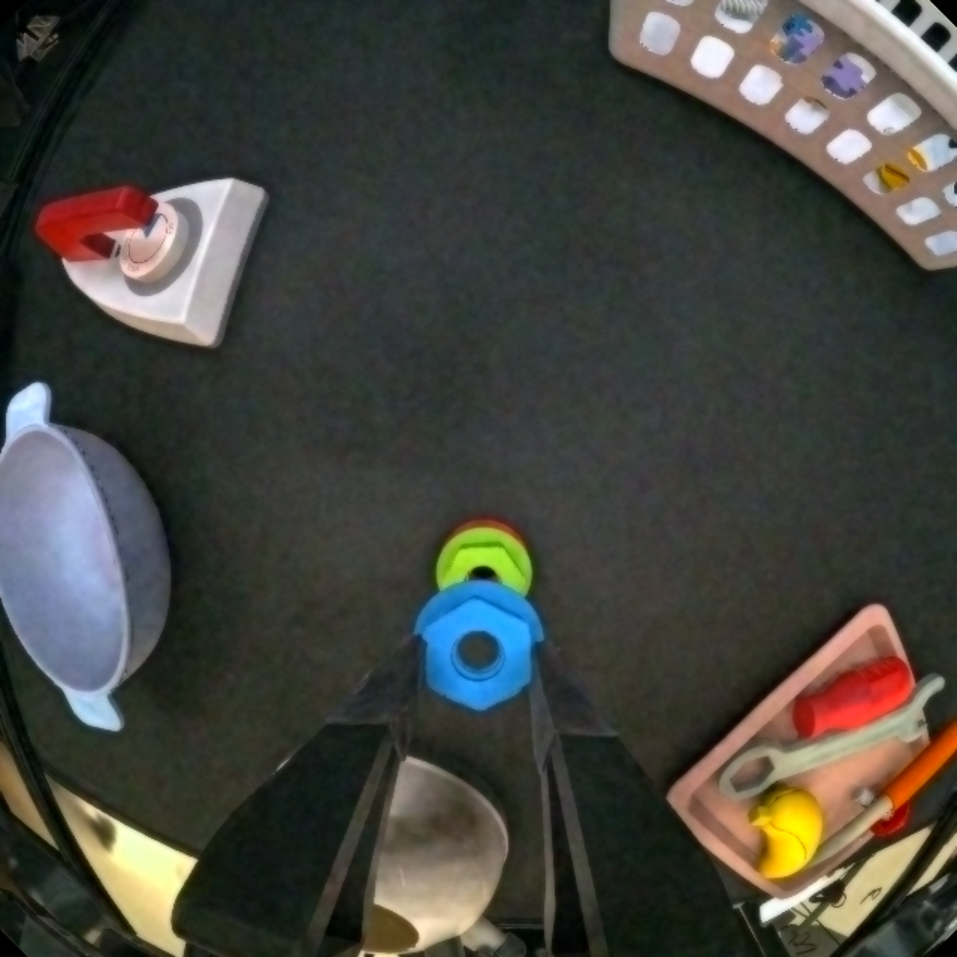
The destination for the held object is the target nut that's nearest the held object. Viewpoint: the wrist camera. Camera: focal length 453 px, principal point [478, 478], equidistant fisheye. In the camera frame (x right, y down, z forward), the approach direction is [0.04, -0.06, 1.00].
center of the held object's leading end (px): [478, 643]
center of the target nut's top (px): [482, 584]
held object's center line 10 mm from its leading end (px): [477, 653]
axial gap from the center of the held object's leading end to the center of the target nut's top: 0.0346 m
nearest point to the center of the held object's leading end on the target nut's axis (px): [478, 622]

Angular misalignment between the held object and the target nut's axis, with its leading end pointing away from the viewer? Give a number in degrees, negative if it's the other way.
11

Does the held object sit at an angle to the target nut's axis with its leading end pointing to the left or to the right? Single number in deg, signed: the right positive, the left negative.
-1

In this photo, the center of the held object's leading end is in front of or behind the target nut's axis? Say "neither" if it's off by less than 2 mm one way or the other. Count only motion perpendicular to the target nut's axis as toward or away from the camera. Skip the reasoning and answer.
behind

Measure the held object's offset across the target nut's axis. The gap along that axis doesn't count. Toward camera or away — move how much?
6.0 mm toward the camera.
